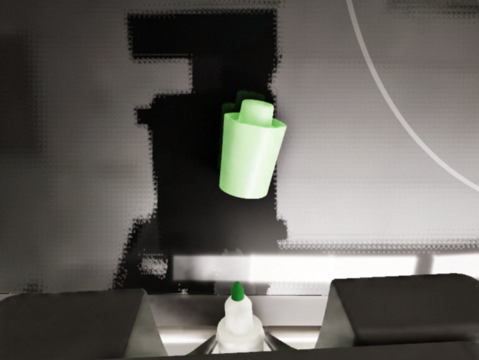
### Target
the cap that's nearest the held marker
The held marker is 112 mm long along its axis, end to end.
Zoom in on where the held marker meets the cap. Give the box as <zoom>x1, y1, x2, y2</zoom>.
<zoom>110, 140, 330, 360</zoom>
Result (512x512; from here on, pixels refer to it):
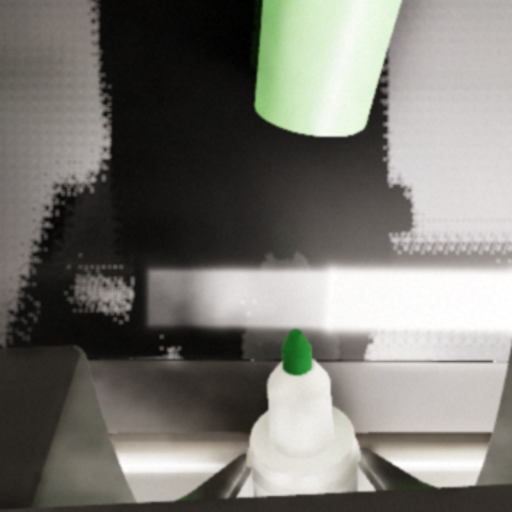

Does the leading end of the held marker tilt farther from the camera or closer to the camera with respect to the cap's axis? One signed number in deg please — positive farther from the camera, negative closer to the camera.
-5

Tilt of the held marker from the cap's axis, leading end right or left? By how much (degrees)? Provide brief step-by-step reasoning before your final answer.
Leading end at [295, 331]
20 mm back along its center line: [302, 440]
If it were straight, that would be at [274, 444]
The difference has a component of 27.0 px right
At about 6.65 px/mm, that's 27.0 / 6.65 = 4.1 mm
Its rear end leans asin(4.1 / 20) = 12° that way, so its leading end points left
So: 12 degrees left

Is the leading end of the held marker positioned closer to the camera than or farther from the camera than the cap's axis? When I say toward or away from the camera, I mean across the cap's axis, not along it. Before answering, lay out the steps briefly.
Leading end at [295, 331], cap at [310, 114]
Gap along the axis ≈ 30.6 mm
Pushed straight in, it lands at [331, 135]
Its miss has a component of 17.4 px closer to the camera
Scale that way ≈ 2.67 px/mm
Offset = 17.4 / 2.67 = 6.5 mm
So: Closer

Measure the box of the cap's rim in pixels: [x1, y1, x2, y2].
[259, 95, 360, 134]

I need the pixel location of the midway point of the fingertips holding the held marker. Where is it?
[300, 473]

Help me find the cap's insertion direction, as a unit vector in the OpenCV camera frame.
[0.16, -0.93, -0.33]

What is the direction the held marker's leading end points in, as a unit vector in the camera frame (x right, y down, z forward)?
[-0.05, -0.92, -0.39]
